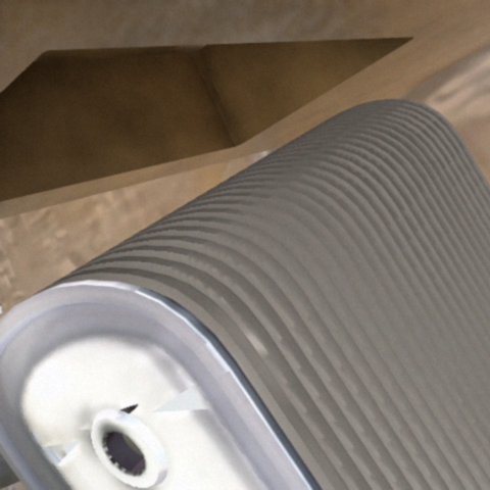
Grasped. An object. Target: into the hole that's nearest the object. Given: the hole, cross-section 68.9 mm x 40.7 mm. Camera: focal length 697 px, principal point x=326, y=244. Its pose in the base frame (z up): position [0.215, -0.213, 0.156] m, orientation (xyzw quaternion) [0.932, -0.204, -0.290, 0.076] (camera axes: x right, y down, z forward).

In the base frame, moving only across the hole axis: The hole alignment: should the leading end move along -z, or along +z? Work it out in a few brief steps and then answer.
Move right ≈ -0.2 mm, along [0.76, 0.00, -0.66]
Move to the far side ≈ 2.8 mm, along [-0.66, 0.00, -0.76]
z: -0.2 × -0.66 + 2.8 × -0.76 = -2.0 mm
=> -z
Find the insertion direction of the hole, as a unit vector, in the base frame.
[0.00, 1.00, 0.00]
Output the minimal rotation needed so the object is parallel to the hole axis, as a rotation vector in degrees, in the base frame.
[-9, 0, -2]
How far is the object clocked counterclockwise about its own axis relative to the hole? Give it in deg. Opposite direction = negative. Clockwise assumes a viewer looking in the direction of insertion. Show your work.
Across its leading end, its midline runs from x=174, y=213 to x=265, y=153
Matched to the hole, that would run from x=173, y=213 to x=266, y=152
So it's rolled about 1° counterclockwise
=> 1
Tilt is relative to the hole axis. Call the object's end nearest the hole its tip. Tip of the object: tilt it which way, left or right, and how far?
8° to the right
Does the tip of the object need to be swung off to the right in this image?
Yes.
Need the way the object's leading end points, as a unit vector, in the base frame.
[-0.04, 0.99, 0.16]
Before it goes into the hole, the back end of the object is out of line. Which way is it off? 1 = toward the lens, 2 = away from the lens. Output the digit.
2
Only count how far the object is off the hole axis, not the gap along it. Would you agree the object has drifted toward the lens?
Yes
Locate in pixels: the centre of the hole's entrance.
x=184, y=118
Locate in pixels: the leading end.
x=217, y=184
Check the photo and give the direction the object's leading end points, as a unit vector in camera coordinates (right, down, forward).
[-0.53, -0.84, -0.13]
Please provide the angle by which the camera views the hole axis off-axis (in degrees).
77°
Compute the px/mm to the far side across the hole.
1.7
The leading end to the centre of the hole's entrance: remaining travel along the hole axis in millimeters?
10.0 mm
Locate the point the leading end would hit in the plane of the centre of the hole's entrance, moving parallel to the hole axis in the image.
x=183, y=113
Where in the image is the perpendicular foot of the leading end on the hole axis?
x=216, y=188
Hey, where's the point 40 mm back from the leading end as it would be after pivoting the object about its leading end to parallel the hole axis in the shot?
x=349, y=465
